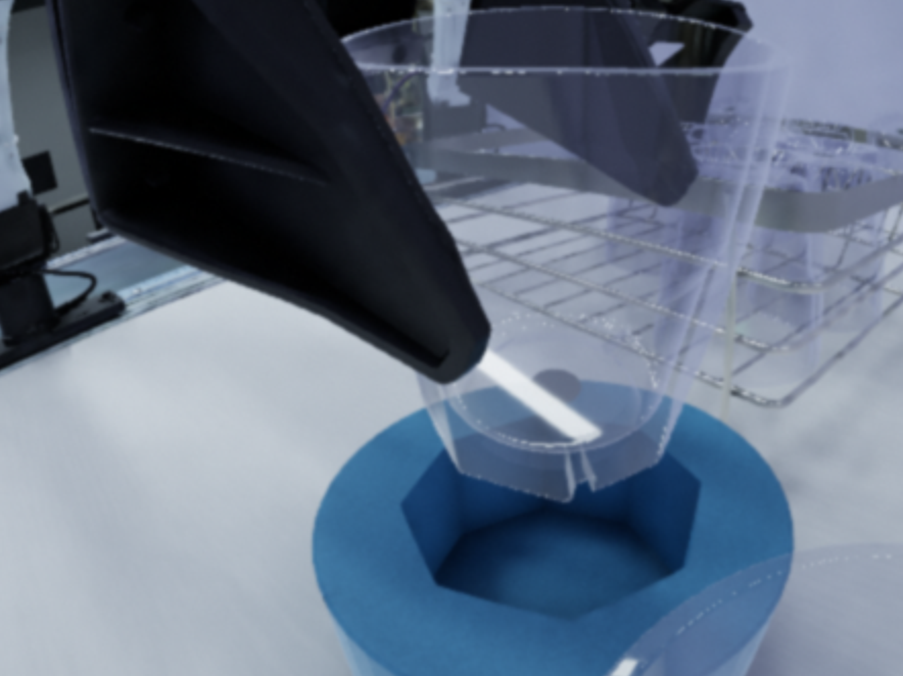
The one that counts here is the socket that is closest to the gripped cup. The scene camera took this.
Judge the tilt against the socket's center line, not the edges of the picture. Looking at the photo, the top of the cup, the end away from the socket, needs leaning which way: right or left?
left

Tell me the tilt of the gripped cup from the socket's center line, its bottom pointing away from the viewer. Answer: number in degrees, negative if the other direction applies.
+13.1

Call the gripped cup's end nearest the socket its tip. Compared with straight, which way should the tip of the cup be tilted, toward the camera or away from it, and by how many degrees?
Toward the camera, 13.1°

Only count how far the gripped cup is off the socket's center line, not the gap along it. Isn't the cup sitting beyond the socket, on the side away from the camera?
Yes

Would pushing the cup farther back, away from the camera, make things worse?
Yes
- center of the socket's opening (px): (553, 496)
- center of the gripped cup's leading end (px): (551, 398)
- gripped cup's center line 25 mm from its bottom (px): (555, 319)
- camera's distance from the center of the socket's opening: 14.7 cm
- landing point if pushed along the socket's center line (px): (552, 458)
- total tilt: 13.6°
